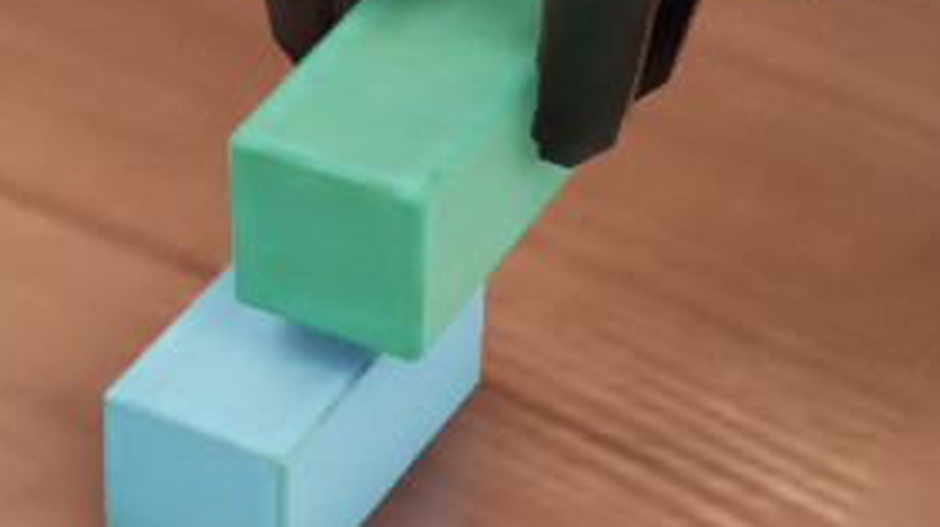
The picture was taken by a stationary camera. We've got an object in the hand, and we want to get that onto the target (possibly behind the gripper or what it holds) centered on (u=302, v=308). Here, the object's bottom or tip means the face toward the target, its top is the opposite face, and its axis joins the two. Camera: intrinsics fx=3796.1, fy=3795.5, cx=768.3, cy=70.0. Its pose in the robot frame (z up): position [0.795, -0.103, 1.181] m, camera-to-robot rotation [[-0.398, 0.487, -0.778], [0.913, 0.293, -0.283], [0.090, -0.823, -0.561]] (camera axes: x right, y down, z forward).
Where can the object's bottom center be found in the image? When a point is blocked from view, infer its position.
x=427, y=213
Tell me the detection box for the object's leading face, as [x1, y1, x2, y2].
[229, 72, 612, 369]
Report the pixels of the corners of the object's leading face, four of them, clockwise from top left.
x=435, y=72, x=612, y=128, x=417, y=369, x=229, y=304
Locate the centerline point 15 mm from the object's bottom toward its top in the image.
x=428, y=129
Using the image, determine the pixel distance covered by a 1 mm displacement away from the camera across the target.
4.4
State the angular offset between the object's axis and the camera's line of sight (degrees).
52
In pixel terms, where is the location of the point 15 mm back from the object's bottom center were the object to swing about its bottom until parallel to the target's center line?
x=431, y=127
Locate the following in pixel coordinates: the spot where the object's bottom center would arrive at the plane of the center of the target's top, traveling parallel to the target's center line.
x=424, y=262
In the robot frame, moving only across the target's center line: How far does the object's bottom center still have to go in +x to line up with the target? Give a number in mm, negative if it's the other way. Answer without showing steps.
+18.0
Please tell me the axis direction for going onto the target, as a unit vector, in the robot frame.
[0.00, 0.00, -1.00]
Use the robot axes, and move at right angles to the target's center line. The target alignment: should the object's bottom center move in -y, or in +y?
-y
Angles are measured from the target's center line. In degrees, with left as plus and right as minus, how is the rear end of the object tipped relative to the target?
+2°
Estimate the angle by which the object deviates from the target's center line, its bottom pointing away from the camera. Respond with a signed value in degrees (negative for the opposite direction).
+2
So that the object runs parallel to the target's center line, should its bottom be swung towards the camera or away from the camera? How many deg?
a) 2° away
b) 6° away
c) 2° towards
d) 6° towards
c
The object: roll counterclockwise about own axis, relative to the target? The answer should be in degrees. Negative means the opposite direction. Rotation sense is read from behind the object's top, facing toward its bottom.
0
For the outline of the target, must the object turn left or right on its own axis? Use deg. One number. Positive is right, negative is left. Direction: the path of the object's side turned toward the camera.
0
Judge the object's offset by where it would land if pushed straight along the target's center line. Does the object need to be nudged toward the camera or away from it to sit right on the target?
Toward it
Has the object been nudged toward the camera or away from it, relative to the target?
Away from it
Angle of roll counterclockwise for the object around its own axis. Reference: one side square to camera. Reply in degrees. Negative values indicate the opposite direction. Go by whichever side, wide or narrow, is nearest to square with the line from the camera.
-27
